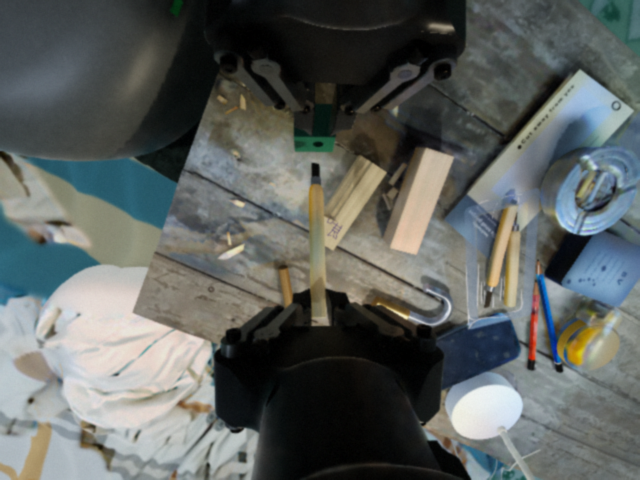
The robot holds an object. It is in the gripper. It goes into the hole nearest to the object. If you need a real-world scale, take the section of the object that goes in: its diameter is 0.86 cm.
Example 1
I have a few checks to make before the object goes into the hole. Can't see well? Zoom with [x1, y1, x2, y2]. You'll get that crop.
[260, 120, 360, 220]
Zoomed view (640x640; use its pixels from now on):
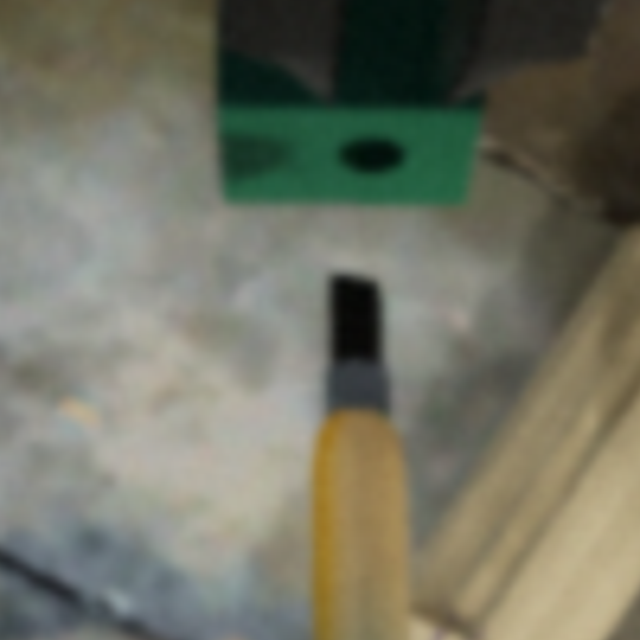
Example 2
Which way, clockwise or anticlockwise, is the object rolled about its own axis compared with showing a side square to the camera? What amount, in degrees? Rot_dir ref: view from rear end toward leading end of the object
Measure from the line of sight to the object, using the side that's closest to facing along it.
Can't tell exactly from this view: probably between 57° clockwise and 11° clockwise. A closer look or another angle would help.
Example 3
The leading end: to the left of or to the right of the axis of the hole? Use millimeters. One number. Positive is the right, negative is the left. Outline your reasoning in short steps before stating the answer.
Leading end at (354, 275), hole at (371, 155)
Gap along the axis ≈ 18.4 mm
Pushed straight in, it lands at (352, 146)
Its miss has a component of 19.0 px to the left
Scale that way ≈ 7.44 px/mm
Offset = 19.0 / 7.44 = 2.6 mm
Final answer: -2.6
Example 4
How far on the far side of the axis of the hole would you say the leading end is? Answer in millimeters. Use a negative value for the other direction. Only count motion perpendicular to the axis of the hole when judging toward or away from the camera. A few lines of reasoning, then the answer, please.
Leading end at (354, 275), hole at (371, 155)
Gap along the axis ≈ 18.4 mm
Pushed straight in, it lands at (352, 146)
Its miss has a component of 9.1 px nearer to the camera
Scale that way ≈ 3.79 px/mm
Offset = 9.1 / 3.79 = 2.4 mm
Final answer: -2.4
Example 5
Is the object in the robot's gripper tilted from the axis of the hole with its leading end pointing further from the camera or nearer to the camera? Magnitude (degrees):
0°
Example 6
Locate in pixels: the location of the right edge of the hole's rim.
(406, 155)
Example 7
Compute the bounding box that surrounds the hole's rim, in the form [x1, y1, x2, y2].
[337, 137, 406, 173]
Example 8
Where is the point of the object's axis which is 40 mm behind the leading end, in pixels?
(359, 566)
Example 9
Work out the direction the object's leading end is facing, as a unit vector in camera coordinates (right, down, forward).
[-0.02, -0.98, 0.19]
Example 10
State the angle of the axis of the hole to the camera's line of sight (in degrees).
61°
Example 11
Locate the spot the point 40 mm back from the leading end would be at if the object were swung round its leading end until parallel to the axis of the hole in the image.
(358, 566)
